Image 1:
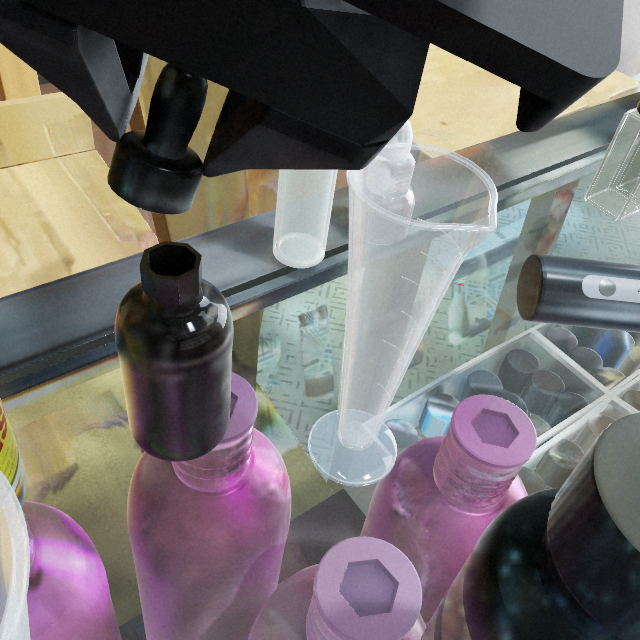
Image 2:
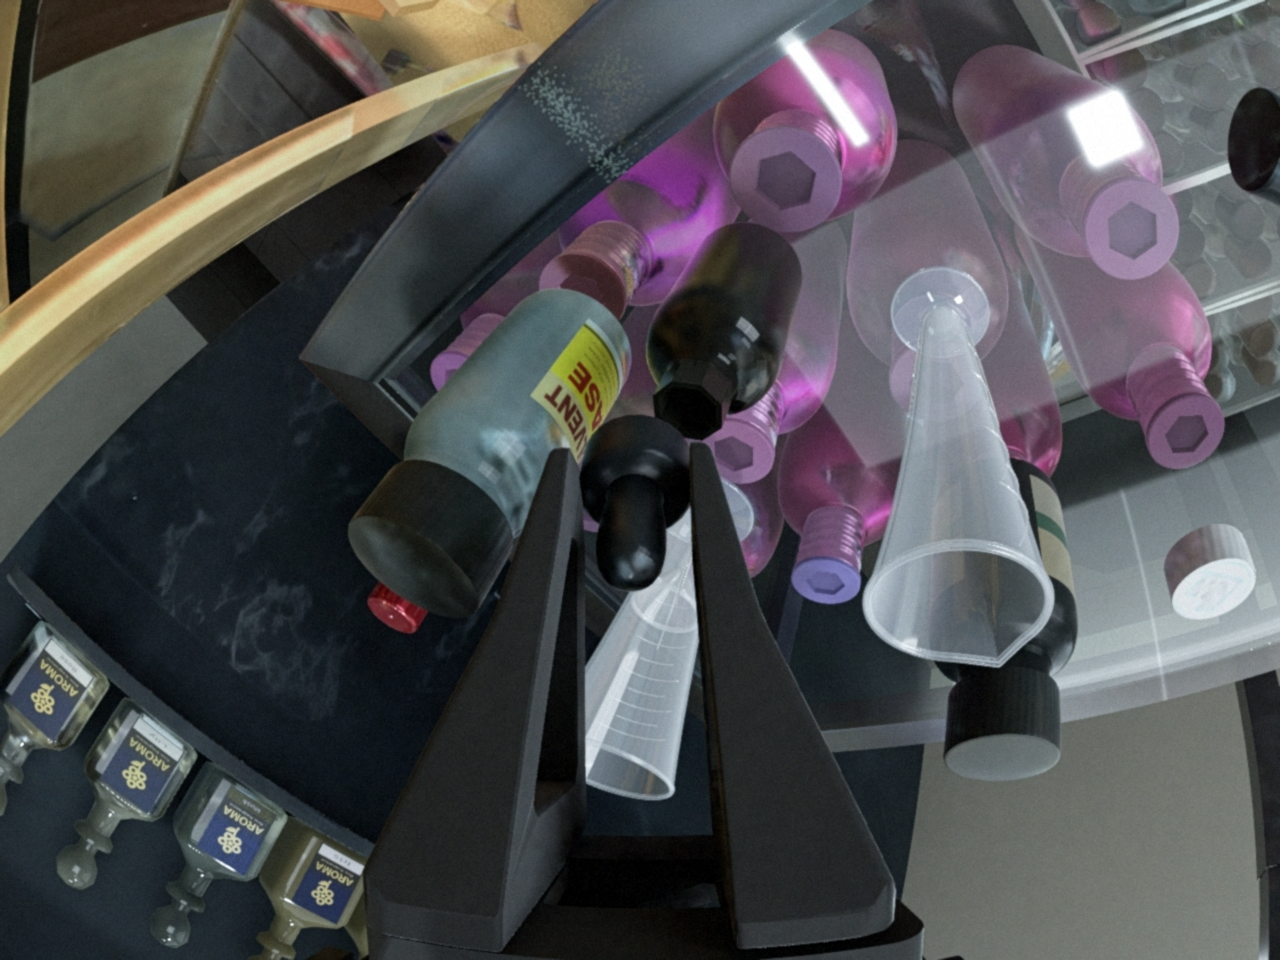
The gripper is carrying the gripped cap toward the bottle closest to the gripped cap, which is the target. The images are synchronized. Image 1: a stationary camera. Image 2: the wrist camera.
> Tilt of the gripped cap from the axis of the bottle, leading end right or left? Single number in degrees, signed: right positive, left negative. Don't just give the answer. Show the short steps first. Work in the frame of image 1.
Leading end at (149, 193)
30 mm back along its center line: (183, 83)
If it were straight, that would be at (140, 81)
The difference has a component of 42.7 px right
At about 4.47 px/mm, that's 42.7 / 4.47 = 9.6 mm
Its back end leans asin(9.6 / 30) = 19° that way, so its leading end points left
So: -19
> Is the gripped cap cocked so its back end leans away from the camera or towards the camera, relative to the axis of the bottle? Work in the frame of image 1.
Away
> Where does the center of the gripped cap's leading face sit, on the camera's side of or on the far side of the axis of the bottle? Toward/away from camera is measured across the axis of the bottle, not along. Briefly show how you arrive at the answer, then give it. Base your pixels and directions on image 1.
Image 1: leading end at (149, 193), bottle at (171, 259)
Image 2: leading end at (637, 458), bottle at (687, 411)
Let g be the gap along the axis, d the offset away from image 1's camera, and s the offset to the right in image 1
s ≈ -4.3 mm
In image 1 it looks 17.3 mm out along the axis: 0.77 g + 0.64 d + 0.01 s = 17.3
In image 2 it looks 12.8 mm out along the axis: 0.66 g - 0.63 d - 0.41 s = 12.8
Solving: g = 19.8 mm, d = 3.2 mm
So: Far side
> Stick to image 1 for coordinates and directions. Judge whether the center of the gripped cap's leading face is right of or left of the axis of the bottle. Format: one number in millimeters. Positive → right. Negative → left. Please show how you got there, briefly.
Leading end at (149, 193), bottle at (171, 259)
Gap along the axis ≈ 19.9 mm
Pushed straight on, it lands at (154, 253)
Its miss has a component of 15.8 px left
Scale that way ≈ 3.69 px/mm
Offset = 15.8 / 3.69 = 4.3 mm
So: -4.3
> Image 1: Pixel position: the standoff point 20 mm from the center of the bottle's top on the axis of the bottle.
(167, 199)
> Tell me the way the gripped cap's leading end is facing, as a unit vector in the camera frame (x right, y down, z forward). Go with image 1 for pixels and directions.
[-0.40, 0.75, 0.53]
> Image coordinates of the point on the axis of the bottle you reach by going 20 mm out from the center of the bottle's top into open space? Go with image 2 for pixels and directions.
(661, 471)
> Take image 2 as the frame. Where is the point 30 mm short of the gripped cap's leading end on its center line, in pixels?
(630, 558)
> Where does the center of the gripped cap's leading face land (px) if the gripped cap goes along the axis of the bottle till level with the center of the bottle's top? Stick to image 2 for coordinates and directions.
(666, 401)
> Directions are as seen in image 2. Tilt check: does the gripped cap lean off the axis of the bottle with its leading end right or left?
Left
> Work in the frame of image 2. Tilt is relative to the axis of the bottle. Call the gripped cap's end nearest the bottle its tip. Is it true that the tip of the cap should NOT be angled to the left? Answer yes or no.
yes
